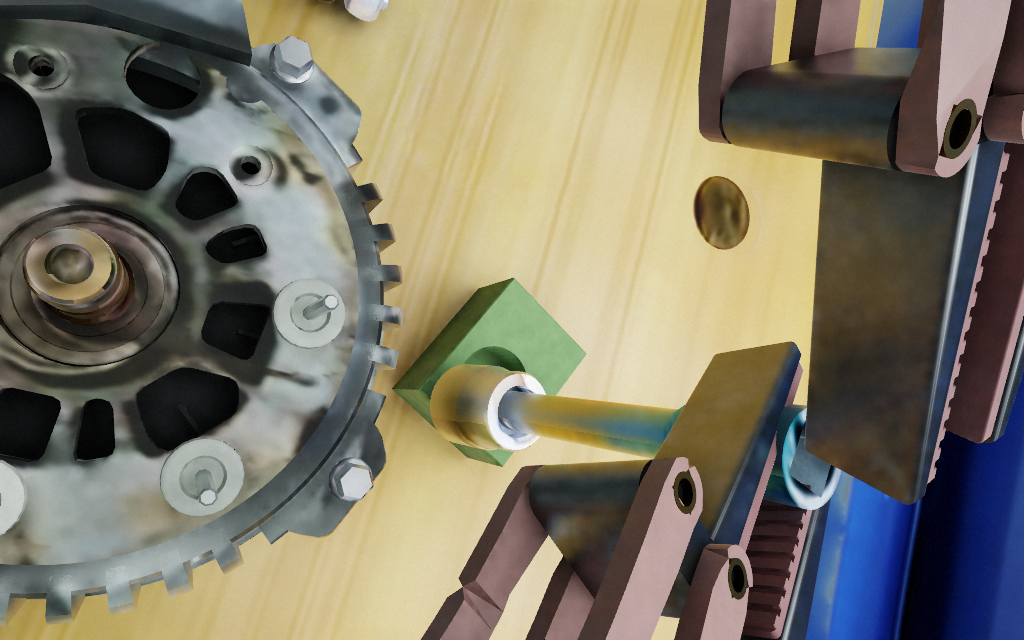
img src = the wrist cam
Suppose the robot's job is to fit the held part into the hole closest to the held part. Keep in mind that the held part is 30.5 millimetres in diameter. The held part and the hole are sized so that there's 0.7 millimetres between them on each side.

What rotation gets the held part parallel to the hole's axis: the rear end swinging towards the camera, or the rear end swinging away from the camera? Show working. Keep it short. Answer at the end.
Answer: If it were straight, the held part would be seen about 22° from end-on
It's seen about 32° from end-on
Its rear end leans 32 - 22 = 10° away from the camera, so its leading end points towards the camera
Final answer: Towards

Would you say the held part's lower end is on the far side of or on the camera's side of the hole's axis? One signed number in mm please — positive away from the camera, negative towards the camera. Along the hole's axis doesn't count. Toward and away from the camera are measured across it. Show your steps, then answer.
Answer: Leading end at (463, 403), hole at (493, 384)
Gap along the axis ≈ 12.1 mm
Pushed straight in, it lands at (452, 402)
Its miss has a component of 40.7 px towards the camera
Scale that way ≈ 2.24 px/mm
Offset = 40.7 / 2.24 = 18.2 mm
Final answer: -18.2

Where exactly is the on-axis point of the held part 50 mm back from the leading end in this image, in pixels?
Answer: (544, 415)

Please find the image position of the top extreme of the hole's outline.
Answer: (495, 346)

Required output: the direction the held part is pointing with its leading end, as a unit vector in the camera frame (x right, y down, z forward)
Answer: [-0.59, 0.03, 0.81]

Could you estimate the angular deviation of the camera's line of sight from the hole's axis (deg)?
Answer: 25°

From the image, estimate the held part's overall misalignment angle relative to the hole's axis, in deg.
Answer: 10°
